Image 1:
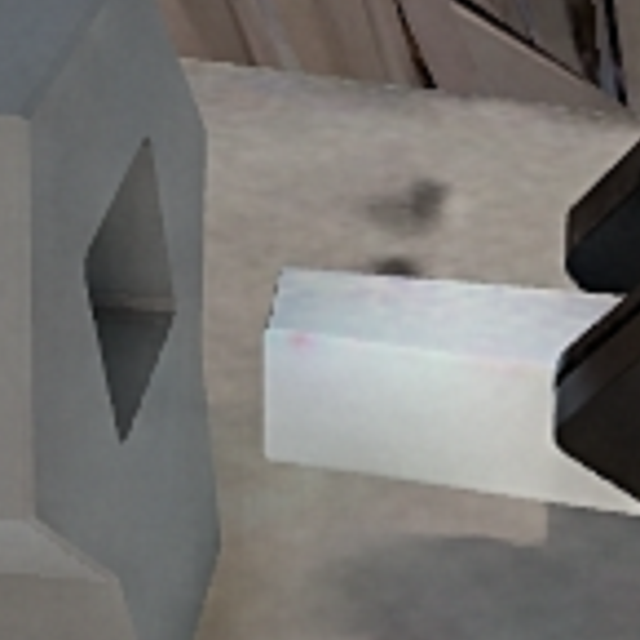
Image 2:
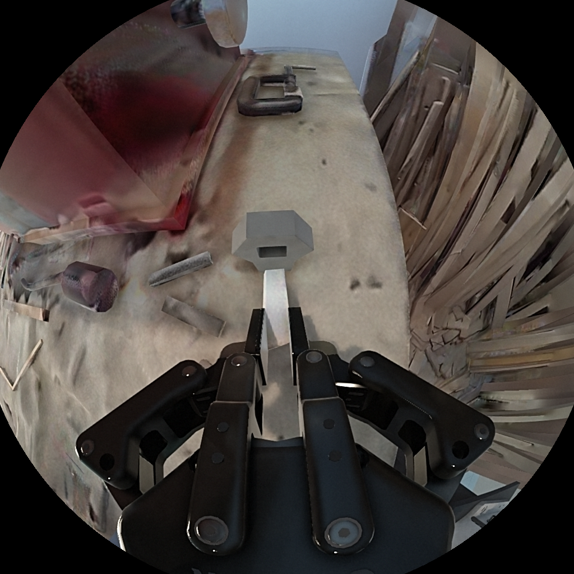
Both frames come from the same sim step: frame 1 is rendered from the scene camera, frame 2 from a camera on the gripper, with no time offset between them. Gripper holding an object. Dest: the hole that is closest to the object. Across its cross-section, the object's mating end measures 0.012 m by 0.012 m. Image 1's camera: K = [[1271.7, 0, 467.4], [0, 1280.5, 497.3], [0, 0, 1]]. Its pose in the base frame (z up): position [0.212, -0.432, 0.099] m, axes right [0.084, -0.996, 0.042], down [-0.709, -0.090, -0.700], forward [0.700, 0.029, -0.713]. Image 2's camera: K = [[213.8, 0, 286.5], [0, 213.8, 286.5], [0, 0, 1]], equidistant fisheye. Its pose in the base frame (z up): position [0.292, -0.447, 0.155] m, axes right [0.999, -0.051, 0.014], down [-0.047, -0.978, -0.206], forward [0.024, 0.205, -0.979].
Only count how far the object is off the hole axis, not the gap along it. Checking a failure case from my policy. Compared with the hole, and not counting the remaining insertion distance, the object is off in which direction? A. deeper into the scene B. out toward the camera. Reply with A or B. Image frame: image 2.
A
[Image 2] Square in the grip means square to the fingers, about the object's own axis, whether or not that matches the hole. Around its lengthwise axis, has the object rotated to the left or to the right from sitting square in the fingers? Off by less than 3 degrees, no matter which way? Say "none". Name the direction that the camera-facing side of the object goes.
Right
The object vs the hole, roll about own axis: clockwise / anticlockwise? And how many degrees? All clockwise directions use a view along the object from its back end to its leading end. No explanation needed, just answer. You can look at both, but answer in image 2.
10 degrees clockwise
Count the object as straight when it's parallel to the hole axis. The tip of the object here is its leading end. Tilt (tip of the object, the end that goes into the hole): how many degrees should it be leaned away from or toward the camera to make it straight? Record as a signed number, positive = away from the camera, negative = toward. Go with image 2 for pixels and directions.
2°
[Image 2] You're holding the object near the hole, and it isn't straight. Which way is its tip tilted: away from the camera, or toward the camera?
toward
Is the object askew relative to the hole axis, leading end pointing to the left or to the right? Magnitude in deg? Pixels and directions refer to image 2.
0 degrees
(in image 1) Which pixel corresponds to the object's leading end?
[266, 361]
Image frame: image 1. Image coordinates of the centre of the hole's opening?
[135, 290]
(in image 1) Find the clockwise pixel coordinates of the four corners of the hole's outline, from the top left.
[149, 128], [176, 313], [121, 452], [81, 261]
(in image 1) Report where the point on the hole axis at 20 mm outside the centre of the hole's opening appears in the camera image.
[400, 313]
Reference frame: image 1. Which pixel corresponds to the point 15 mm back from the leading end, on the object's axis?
[457, 382]
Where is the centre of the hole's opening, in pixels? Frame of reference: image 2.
[272, 252]
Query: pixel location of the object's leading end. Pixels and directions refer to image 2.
[273, 270]
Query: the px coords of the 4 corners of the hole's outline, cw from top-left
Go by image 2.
[255, 247], [287, 245], [287, 256], [259, 257]
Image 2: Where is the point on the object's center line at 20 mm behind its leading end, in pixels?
[275, 305]
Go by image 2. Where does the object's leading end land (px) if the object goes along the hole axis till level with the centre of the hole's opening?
[273, 255]
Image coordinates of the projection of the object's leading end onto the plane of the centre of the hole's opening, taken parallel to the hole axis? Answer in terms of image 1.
[146, 351]
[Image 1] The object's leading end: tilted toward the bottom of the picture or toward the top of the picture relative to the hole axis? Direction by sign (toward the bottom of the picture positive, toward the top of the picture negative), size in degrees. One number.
-1
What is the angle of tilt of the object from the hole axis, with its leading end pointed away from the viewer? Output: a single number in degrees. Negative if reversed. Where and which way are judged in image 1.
-2
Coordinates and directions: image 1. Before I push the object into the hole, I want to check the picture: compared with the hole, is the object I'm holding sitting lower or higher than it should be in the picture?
lower
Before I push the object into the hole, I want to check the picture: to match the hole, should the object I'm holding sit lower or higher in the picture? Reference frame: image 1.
higher
